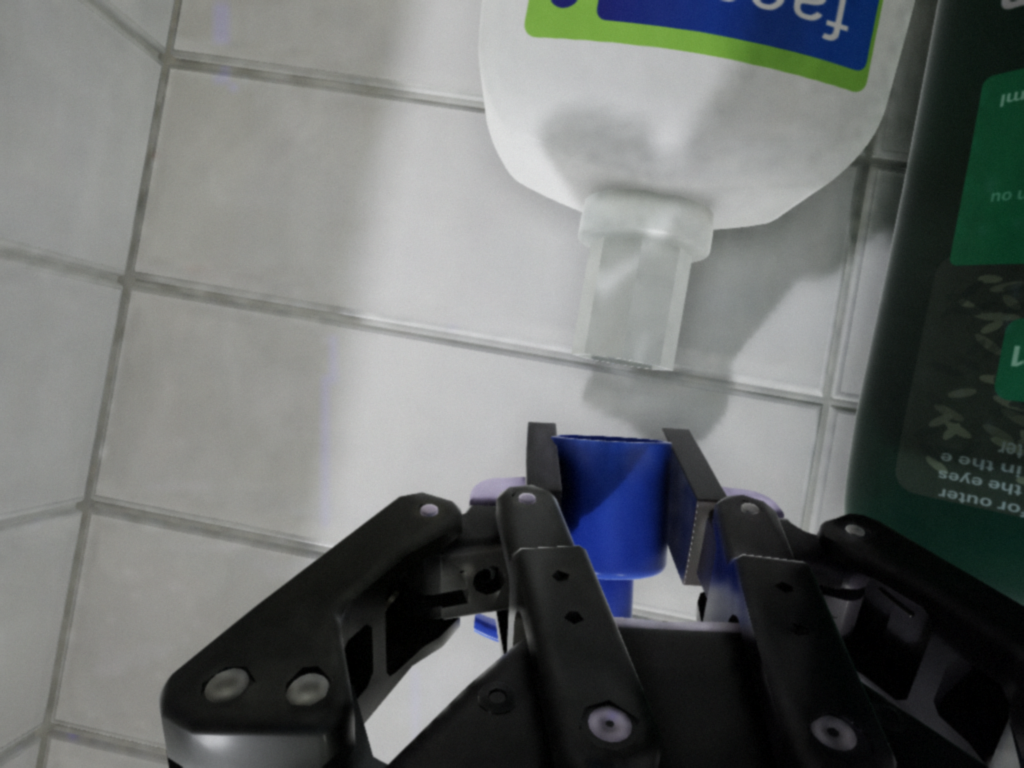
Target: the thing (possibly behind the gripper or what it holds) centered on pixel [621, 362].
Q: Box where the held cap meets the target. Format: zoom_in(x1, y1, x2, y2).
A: zoom_in(400, 300, 800, 700)
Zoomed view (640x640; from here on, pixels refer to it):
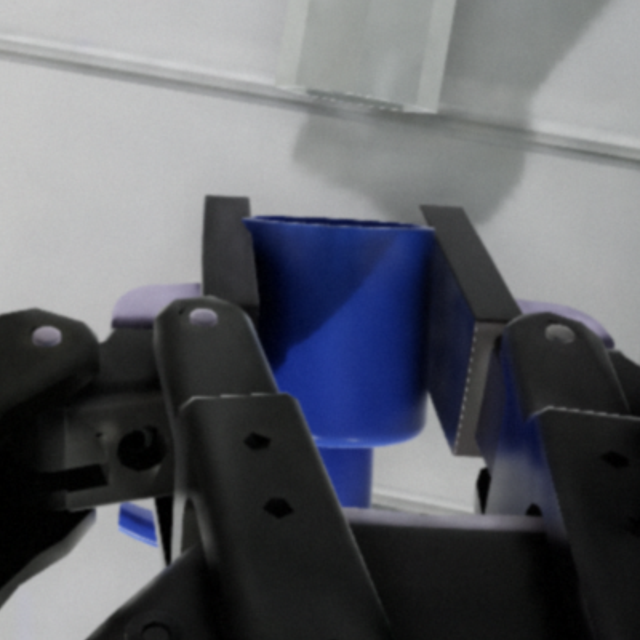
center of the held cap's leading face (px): (336, 221)
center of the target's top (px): (354, 99)
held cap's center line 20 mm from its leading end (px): (331, 352)
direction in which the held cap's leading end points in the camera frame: [0.05, -1.00, 0.03]
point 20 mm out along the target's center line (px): (332, 226)
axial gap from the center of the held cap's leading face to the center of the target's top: 19 mm
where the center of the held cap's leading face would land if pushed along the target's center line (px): (357, 99)
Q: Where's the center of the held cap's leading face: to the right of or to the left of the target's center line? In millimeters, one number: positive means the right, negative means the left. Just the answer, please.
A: 1
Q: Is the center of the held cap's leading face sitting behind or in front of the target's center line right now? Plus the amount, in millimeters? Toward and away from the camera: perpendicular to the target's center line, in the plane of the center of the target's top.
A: Unclear from this view: somewhere between 12 mm in front and 5 mm behind. I'd look again from closer, or from another side.
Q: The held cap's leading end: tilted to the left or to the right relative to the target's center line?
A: left
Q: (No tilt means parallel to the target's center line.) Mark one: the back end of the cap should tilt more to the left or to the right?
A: left
